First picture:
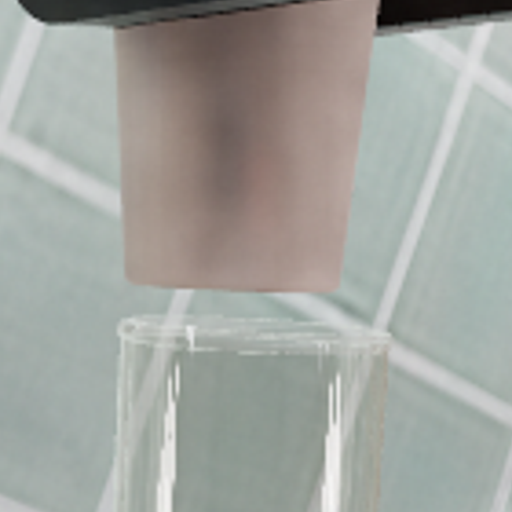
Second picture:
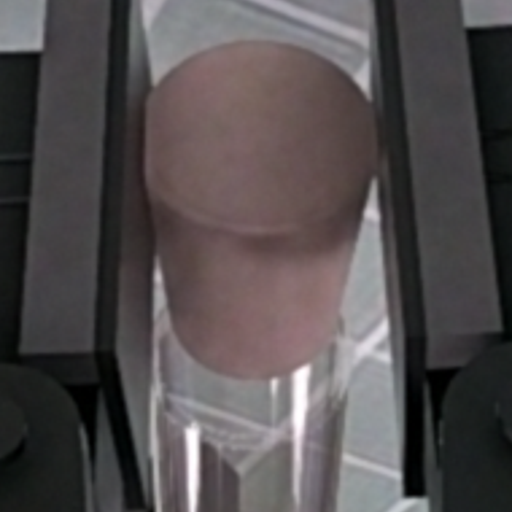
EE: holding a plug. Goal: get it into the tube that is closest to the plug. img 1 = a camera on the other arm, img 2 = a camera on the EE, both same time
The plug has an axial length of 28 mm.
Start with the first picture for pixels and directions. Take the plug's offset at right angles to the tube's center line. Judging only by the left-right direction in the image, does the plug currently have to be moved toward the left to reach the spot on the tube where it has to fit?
No
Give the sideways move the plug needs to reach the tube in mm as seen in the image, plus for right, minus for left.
+2 mm
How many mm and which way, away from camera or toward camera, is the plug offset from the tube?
2 mm away from the camera.
